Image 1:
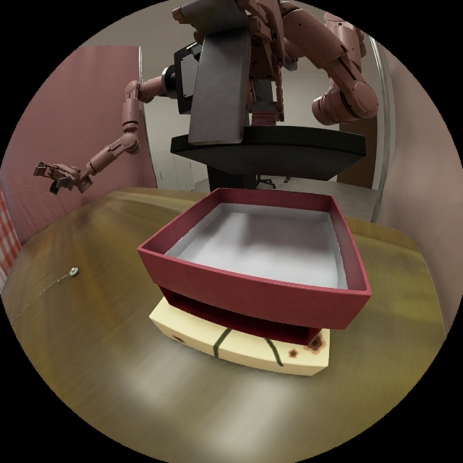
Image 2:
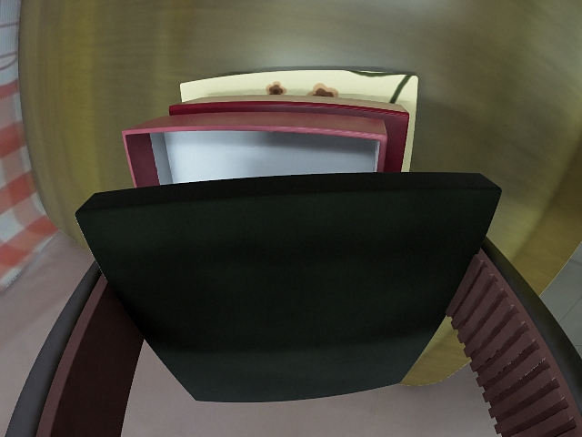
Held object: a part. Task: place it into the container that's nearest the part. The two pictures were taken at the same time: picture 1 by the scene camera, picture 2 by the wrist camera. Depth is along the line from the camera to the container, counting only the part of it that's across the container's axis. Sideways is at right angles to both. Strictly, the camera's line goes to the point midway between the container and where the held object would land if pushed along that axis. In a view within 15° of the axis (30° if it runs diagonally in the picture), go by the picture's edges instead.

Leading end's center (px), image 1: [271, 166]
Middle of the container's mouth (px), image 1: [260, 214]
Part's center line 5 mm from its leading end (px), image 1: [271, 158]
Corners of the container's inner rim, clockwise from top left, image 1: [139, 247], [218, 188], [331, 196], [368, 291]
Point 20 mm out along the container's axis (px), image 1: [259, 172]
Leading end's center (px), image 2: [297, 322]
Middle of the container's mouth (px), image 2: [237, 256]
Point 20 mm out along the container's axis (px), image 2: [208, 299]
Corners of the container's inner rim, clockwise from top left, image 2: [124, 133], [382, 139], [342, 349], [178, 304]
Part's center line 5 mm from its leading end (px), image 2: [299, 338]
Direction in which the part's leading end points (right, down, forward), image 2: [-0.08, -0.53, 0.84]
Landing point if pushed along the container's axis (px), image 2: [314, 273]
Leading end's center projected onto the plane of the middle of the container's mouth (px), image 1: [271, 197]
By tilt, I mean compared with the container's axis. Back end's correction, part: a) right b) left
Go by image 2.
b
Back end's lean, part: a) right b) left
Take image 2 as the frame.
a
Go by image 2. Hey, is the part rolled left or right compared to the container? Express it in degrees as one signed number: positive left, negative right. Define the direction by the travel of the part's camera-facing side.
1
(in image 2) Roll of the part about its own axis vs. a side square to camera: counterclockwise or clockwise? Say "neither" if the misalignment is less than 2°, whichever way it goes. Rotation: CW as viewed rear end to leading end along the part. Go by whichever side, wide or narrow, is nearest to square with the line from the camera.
Clockwise
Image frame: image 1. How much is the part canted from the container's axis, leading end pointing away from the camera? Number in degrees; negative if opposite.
-20
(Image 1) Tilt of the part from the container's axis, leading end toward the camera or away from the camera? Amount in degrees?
Toward, 20°
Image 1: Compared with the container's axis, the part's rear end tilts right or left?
Right
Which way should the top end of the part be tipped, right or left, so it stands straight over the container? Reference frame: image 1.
It should be tipped left.
